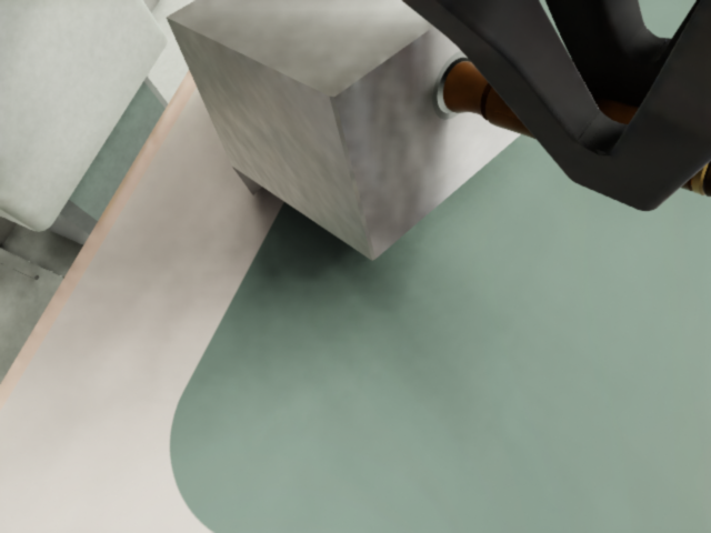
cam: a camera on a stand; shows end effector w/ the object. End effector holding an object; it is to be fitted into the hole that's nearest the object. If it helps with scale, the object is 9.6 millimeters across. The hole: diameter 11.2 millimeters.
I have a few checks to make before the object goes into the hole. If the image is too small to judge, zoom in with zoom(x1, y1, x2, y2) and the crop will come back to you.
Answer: zoom(360, 0, 500, 140)
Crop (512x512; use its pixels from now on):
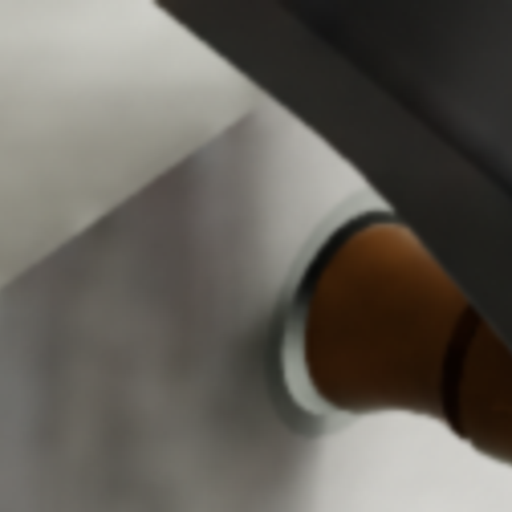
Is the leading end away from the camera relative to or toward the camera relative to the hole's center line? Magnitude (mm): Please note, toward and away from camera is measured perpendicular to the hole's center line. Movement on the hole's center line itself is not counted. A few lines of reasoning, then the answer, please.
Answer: Leading end at (360, 315), hole at (352, 313)
Gap along the axis ≈ 4.1 mm
Pushed straight in, it lands at (300, 292)
Its miss has a component of 55.6 px toward the camera
Scale that way ≈ 10.77 px/mm
Offset = 55.6 / 10.77 = 5.2 mm
Final answer: Toward, 5.2 mm
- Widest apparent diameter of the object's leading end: 193 px
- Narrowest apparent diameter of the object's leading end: 113 px
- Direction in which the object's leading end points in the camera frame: [-0.65, -0.41, 0.64]
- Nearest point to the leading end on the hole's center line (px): (410, 336)
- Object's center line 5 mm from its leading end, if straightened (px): (435, 345)
